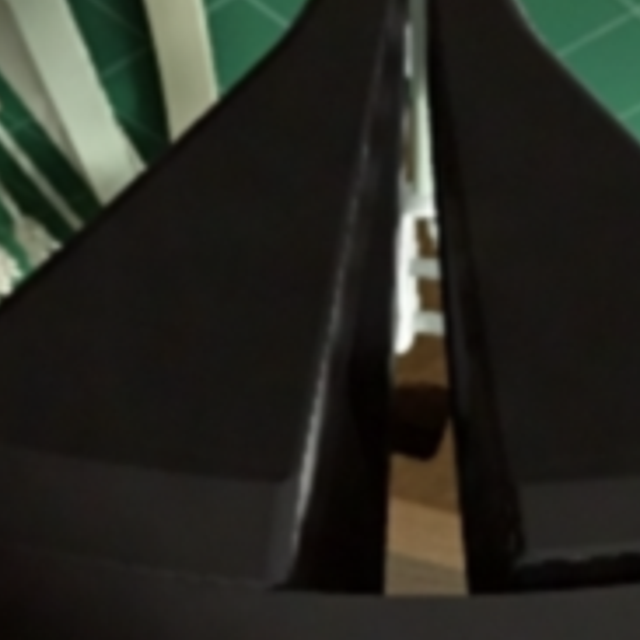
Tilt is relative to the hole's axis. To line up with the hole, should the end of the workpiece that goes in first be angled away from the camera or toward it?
away

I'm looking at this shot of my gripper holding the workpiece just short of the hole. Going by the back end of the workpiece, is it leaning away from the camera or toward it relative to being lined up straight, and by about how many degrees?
Away from the camera, 12°

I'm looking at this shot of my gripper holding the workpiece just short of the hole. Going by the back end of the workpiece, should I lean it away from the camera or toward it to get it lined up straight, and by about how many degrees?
Toward the camera, 12°

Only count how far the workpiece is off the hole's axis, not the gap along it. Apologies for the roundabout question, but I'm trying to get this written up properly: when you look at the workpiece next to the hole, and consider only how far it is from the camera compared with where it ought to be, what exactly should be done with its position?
Move it closer to the camera

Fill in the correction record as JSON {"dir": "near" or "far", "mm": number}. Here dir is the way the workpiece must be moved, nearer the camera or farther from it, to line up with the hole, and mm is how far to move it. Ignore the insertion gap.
{"dir": "near", "mm": 5.4}

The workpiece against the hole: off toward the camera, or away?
away

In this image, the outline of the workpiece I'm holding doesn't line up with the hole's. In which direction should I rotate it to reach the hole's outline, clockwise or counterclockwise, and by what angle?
Clockwise, 7°.

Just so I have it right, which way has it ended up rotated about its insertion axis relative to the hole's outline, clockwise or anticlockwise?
Anticlockwise

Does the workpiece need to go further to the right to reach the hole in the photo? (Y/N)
N
